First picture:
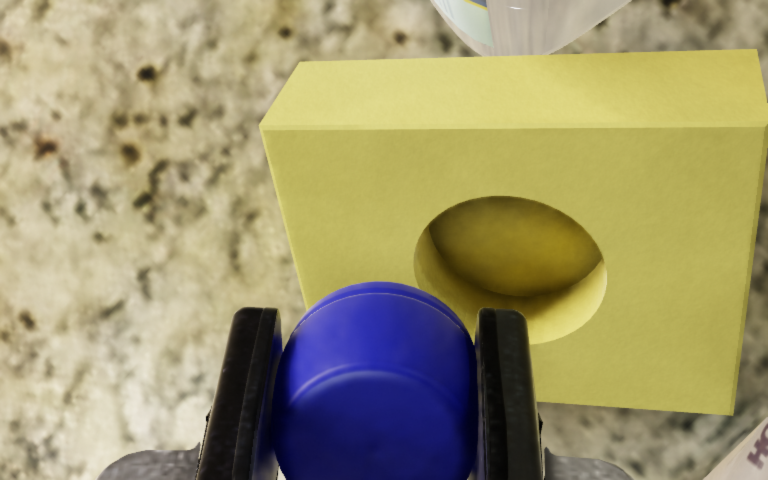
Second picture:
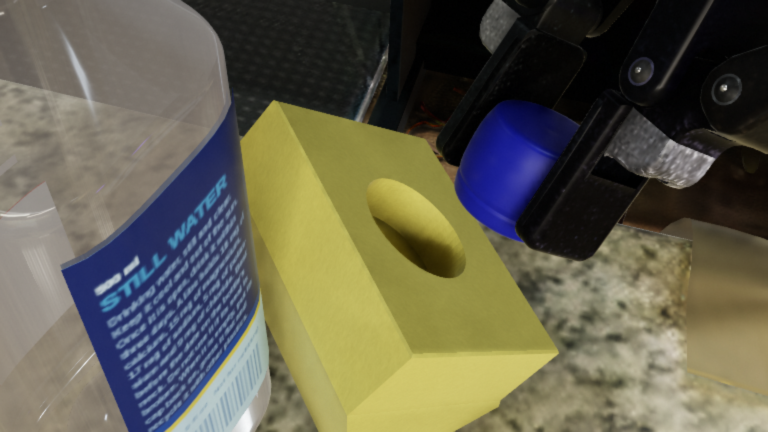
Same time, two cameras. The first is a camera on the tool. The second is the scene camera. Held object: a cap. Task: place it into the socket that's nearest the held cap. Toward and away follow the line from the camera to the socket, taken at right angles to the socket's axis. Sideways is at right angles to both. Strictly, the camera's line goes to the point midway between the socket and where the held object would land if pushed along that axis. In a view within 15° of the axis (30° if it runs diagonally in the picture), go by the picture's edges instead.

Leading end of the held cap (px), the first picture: [381, 359]
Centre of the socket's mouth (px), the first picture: [507, 274]
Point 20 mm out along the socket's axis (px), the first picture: [492, 353]
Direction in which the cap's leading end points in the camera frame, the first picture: [0.04, -0.42, 0.91]
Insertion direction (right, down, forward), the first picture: [0.23, -0.61, 0.76]
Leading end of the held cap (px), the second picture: [507, 209]
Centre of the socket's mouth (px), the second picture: [417, 226]
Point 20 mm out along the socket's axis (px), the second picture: [466, 177]
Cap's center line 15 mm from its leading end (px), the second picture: [535, 159]
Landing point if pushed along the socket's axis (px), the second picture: [437, 275]
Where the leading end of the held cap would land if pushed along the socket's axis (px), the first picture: [414, 256]
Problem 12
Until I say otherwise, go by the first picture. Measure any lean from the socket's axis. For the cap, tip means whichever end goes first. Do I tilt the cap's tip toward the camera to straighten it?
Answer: Yes.
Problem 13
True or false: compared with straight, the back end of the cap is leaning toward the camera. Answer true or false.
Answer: true
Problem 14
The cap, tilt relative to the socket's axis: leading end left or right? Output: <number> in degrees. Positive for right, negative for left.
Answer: -8
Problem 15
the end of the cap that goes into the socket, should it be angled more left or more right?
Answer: right
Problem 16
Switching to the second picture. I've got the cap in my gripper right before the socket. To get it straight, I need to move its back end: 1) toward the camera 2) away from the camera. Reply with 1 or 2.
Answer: 2
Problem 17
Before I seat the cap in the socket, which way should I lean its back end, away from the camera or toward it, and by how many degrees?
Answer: Away from the camera, by 5 degrees.
